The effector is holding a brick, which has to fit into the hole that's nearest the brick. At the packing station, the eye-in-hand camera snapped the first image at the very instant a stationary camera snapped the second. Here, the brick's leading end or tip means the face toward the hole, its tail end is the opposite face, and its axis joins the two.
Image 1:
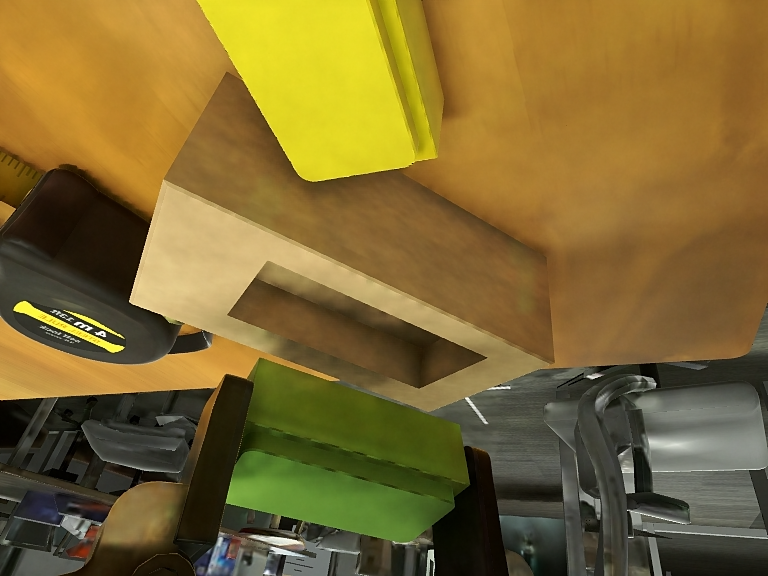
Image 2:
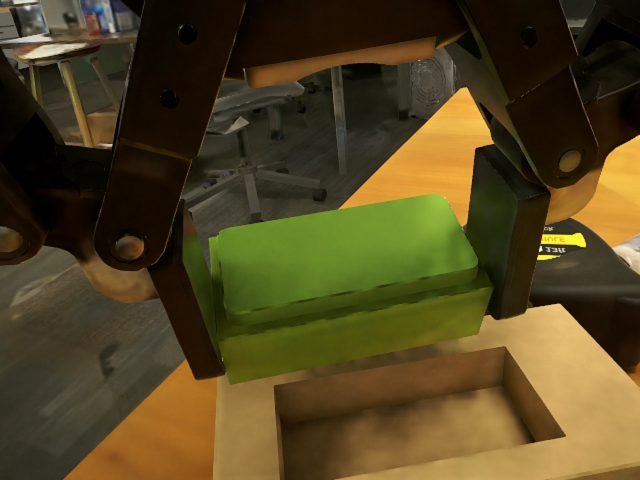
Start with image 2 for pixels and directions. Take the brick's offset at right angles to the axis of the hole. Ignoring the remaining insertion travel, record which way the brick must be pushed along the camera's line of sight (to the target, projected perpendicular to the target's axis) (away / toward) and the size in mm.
Toward, 20.7 mm
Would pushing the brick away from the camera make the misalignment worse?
Yes
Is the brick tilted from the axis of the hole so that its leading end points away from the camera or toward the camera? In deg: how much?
away, 19°
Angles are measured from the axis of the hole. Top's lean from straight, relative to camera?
19° toward the camera.
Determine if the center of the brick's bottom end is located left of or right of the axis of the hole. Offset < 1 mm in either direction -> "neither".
left
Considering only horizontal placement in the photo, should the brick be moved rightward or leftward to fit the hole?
It should be moved rightward.
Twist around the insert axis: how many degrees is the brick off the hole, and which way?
3°, counterclockwise
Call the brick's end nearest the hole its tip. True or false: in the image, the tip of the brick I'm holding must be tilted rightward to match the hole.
True
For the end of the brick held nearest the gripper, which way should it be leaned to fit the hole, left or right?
left
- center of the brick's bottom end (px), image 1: x=342, y=423
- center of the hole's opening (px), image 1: x=357, y=336
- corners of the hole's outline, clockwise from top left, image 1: x=266, y=259, x=488, y=357, x=419, y=389, x=227, y=315
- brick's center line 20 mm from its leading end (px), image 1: x=339, y=487
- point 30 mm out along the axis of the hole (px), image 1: x=336, y=447
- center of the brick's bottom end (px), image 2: x=343, y=308
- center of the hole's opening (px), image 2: x=406, y=408
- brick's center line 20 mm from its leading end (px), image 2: x=343, y=259
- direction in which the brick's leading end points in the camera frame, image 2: [0.03, 0.68, 0.73]
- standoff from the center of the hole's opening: 1.62 cm
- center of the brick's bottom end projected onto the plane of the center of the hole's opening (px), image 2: x=347, y=355
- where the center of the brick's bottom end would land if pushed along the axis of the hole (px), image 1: x=351, y=373
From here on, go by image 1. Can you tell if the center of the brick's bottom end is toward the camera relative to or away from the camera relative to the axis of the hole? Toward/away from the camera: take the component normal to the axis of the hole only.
away
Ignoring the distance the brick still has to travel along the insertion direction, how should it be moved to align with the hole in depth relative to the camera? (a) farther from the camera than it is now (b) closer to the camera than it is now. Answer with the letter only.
b
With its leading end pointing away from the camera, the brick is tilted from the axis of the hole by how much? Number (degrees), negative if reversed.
+18
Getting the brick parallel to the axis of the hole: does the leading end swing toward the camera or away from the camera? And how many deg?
toward, 18°
